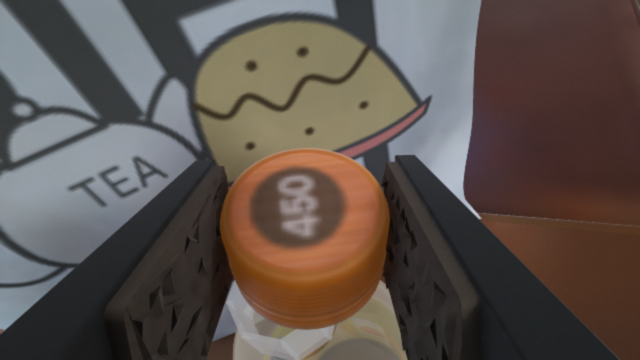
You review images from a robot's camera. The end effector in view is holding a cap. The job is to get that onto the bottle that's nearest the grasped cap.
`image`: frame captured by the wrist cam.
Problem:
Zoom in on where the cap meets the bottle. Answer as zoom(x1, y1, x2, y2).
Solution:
zoom(170, 20, 510, 360)
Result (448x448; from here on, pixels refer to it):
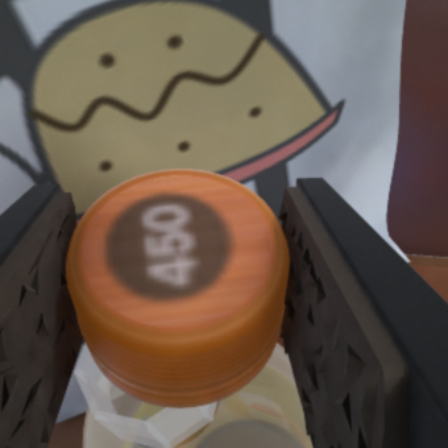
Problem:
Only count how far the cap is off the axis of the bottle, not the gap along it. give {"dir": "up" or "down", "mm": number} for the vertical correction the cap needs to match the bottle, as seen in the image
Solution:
{"dir": "down", "mm": 0.9}
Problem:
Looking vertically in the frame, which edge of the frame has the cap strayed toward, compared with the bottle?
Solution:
The top edge
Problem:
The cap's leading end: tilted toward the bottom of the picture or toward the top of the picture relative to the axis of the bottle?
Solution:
Down
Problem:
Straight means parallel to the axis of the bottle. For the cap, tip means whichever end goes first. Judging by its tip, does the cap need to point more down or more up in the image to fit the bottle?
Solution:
up
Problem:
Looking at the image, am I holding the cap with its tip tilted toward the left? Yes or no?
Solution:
Yes
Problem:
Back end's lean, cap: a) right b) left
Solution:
a
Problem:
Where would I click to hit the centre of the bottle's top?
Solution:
(141, 356)
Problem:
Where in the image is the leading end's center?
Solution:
(182, 311)
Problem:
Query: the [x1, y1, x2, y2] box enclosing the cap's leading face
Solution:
[85, 234, 279, 409]
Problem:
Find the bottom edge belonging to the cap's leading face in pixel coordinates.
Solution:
(180, 409)
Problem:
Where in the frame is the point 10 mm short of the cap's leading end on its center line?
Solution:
(179, 277)
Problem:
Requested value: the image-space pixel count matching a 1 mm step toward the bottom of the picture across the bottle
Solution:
5.1
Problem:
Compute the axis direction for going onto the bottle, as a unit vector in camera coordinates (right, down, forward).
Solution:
[0.22, 0.60, 0.77]
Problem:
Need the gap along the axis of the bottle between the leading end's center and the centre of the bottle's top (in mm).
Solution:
14.8
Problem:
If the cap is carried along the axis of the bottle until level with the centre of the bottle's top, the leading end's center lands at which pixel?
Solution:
(201, 346)
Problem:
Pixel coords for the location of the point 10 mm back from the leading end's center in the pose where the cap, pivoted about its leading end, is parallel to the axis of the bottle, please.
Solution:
(166, 281)
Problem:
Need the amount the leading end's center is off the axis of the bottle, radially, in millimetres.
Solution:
11.7
